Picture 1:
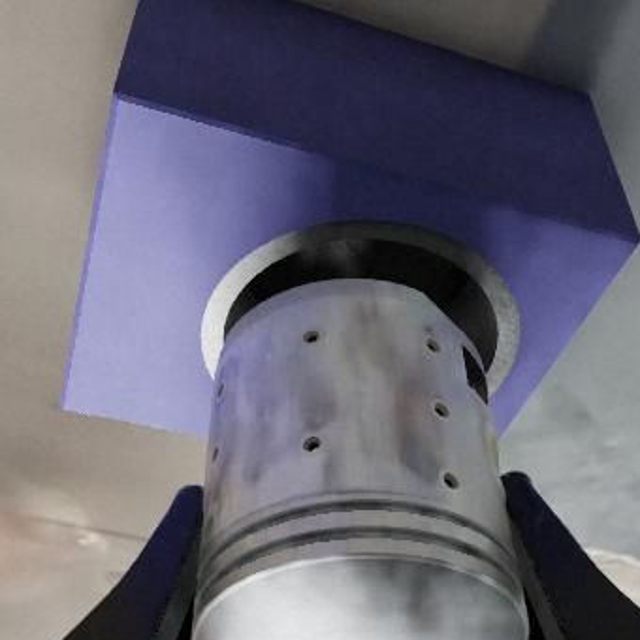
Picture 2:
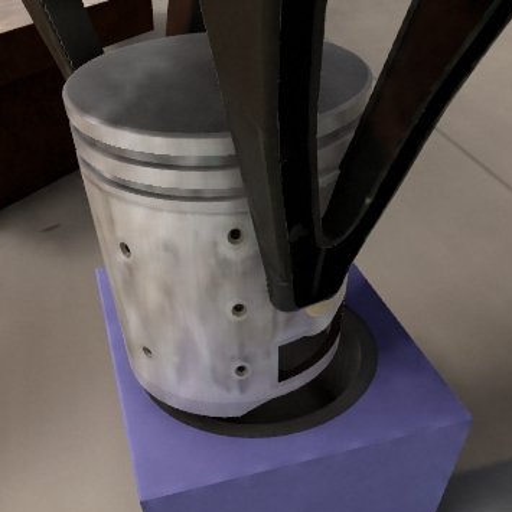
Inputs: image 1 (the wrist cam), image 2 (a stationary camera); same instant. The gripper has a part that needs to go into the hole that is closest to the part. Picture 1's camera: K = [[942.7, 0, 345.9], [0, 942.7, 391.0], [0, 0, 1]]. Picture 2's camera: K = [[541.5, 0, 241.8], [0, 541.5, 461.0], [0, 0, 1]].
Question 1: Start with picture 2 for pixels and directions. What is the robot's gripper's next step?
Move the part 6.1 mm right and 1.0 mm to the far side. Then guide it straight in.
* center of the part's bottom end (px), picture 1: x=348, y=380
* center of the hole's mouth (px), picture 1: x=360, y=347
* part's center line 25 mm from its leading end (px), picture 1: x=353, y=479
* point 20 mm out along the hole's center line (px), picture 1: x=363, y=423
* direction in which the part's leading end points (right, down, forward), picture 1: [-0.03, -0.74, 0.68]
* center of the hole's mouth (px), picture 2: x=256, y=349
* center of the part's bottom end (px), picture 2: x=232, y=341
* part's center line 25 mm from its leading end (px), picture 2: x=227, y=252
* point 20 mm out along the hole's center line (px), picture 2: x=254, y=282
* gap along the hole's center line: 3.8 mm
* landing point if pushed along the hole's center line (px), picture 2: x=233, y=352
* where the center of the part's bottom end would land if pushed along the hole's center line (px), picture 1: x=348, y=367

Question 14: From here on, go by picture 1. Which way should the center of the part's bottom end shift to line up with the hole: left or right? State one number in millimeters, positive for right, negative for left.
+2.6
